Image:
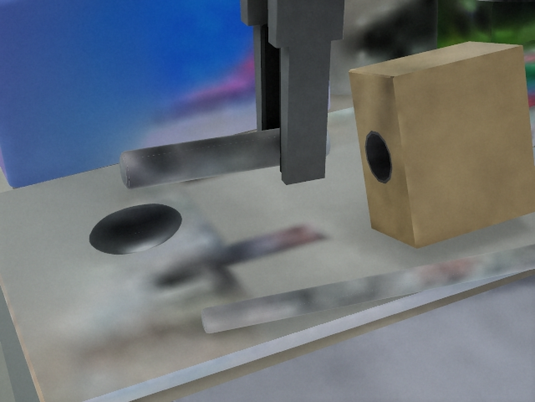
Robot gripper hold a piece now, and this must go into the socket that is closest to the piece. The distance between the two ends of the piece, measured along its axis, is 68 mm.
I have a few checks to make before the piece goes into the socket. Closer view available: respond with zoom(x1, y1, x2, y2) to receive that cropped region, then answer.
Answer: zoom(120, 20, 400, 300)
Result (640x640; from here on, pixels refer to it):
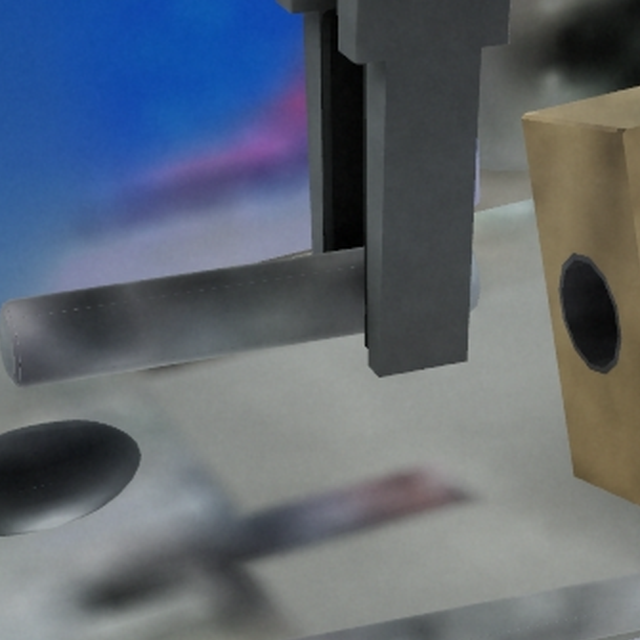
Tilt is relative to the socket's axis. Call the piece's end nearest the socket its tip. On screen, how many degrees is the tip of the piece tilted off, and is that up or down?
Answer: 5.3°, down
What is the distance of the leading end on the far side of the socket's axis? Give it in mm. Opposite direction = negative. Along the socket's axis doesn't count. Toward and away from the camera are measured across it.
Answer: -2.0
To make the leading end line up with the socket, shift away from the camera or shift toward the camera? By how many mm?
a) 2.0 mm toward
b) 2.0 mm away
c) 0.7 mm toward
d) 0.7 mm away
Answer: b
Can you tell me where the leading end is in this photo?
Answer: [466, 273]
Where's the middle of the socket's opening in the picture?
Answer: [589, 313]
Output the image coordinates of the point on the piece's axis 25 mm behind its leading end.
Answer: [303, 299]
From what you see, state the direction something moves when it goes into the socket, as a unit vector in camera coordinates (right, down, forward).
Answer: [0.91, -0.25, 0.33]
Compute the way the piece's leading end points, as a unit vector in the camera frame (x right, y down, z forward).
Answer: [0.93, -0.16, 0.34]
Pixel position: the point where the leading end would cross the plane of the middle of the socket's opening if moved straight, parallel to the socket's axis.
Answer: [577, 244]
